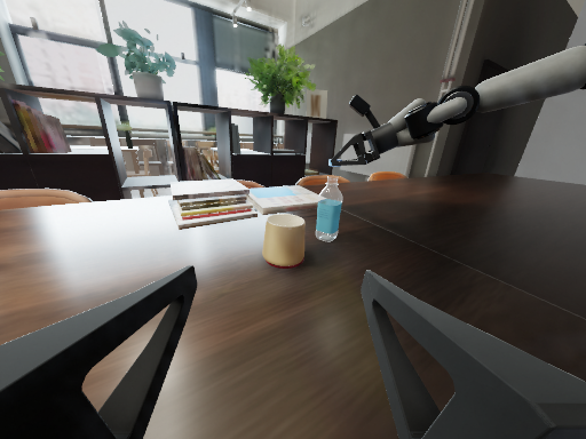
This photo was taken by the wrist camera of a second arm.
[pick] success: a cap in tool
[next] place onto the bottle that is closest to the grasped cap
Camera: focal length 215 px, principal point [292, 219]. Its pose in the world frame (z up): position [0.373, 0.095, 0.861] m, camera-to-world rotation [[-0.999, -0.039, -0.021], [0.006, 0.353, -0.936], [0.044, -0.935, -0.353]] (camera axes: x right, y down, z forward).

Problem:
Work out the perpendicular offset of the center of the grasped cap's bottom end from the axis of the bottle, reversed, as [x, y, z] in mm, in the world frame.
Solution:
[3.4, 5.9, 0.0]
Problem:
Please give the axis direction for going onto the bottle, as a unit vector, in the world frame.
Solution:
[0.00, 0.00, -1.00]
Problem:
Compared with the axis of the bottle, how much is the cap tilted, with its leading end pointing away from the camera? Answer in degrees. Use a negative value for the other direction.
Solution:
-1
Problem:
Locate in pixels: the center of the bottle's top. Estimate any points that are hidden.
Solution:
[332, 177]
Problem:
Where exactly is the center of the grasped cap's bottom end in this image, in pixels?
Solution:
[334, 165]
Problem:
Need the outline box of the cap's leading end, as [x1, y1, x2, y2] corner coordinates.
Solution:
[328, 165, 341, 166]
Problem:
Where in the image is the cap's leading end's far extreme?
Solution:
[334, 165]
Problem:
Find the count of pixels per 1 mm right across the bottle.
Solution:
0.4
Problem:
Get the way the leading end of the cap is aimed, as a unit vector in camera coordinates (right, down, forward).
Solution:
[-0.04, 0.94, 0.34]
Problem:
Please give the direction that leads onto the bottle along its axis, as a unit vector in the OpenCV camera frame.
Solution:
[-0.04, 0.93, 0.35]
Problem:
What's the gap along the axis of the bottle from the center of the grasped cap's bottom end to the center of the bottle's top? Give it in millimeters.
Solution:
Unclear from this far: about 0 to 38 mm. A closer look would settle it.
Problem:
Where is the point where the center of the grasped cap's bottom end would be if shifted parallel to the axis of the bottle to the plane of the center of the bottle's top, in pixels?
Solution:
[333, 176]
